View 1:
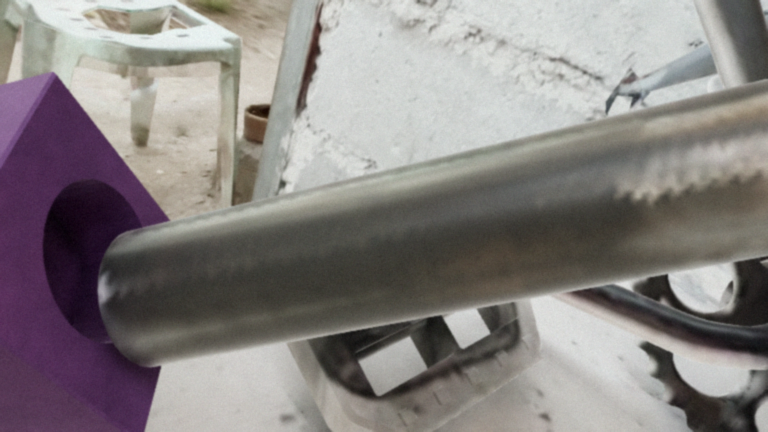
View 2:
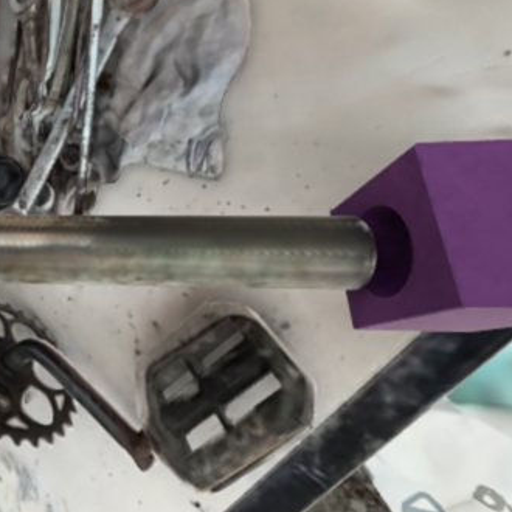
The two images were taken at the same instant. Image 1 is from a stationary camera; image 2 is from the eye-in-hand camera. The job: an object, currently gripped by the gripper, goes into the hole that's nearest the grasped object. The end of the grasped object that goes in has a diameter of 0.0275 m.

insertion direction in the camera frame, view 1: [-0.97, 0.18, 0.18]
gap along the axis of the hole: 3.1 mm
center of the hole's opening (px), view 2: [379, 251]
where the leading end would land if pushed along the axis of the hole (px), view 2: [361, 252]
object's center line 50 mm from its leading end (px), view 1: [380, 248]
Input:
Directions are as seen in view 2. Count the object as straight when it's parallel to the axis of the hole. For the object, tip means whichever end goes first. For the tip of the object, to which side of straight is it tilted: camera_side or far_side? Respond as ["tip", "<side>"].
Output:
["tip", "far_side"]
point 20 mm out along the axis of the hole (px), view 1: [198, 242]
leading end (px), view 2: [351, 252]
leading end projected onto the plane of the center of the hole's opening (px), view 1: [130, 300]
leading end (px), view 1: [144, 298]
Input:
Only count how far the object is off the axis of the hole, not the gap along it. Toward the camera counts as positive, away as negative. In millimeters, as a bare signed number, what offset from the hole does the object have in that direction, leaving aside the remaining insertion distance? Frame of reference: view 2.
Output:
-10.6
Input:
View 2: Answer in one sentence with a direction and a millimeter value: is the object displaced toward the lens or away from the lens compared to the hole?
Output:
It is displaced 10.6 mm away from the lens.
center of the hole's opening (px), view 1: [104, 260]
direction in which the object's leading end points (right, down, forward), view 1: [-0.95, 0.21, 0.22]
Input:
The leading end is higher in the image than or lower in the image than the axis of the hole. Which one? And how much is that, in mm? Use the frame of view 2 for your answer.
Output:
lower, 0.6 mm
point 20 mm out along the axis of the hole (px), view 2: [316, 251]
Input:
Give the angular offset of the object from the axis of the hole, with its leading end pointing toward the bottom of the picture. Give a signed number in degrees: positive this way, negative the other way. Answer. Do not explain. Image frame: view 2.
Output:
1
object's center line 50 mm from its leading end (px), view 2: [214, 251]
